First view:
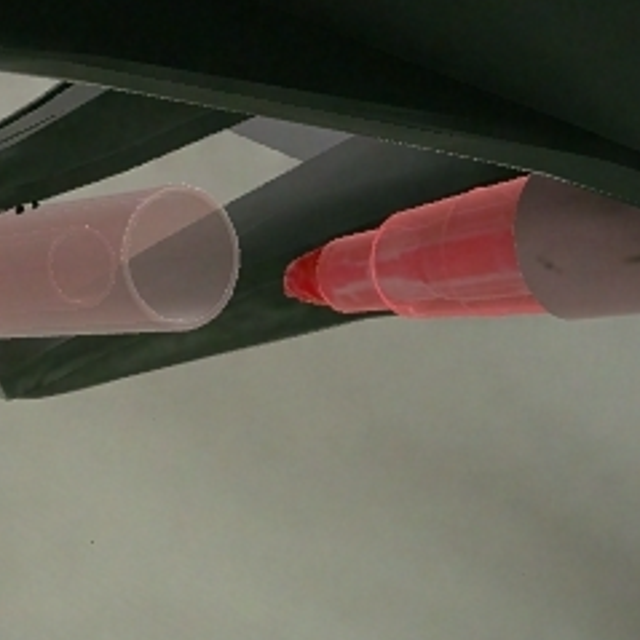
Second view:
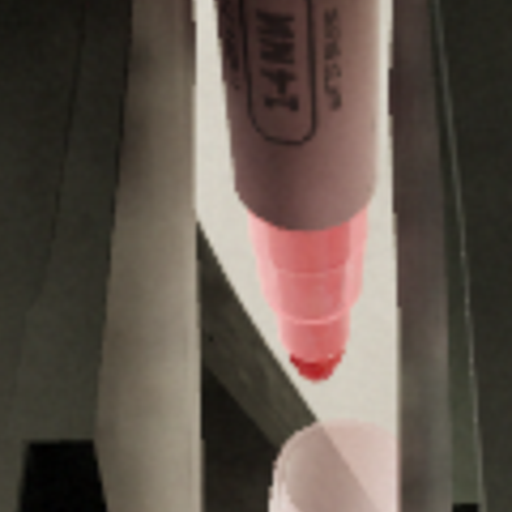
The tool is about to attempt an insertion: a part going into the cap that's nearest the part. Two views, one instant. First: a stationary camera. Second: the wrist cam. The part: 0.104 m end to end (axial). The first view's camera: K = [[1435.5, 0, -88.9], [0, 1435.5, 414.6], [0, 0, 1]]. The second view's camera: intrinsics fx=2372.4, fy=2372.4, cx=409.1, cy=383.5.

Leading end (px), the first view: [287, 281]
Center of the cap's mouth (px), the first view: [181, 257]
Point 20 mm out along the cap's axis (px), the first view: [345, 241]
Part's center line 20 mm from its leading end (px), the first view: [486, 248]
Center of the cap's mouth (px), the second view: [347, 478]
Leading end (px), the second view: [314, 377]
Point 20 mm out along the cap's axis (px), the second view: [370, 342]
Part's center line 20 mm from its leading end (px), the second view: [307, 231]
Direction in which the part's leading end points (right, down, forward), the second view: [0.00, 0.58, 0.82]
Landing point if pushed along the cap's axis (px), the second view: [310, 409]
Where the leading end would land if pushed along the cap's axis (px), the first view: [250, 283]
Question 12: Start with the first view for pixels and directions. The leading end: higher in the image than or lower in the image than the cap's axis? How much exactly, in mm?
2.7 mm lower
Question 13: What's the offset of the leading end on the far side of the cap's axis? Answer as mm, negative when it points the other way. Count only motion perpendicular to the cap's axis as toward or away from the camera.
7.2
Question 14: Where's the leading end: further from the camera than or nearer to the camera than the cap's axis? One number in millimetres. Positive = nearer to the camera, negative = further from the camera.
-7.2
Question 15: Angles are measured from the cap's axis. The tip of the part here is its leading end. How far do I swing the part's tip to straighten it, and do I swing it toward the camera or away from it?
4.7°, away from the camera
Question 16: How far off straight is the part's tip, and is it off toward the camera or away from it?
4.7°, toward the camera
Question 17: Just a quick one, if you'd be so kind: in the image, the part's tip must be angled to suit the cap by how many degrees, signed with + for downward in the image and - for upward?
-4.0°
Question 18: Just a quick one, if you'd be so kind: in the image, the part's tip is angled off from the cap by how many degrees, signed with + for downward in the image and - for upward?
+4.0°
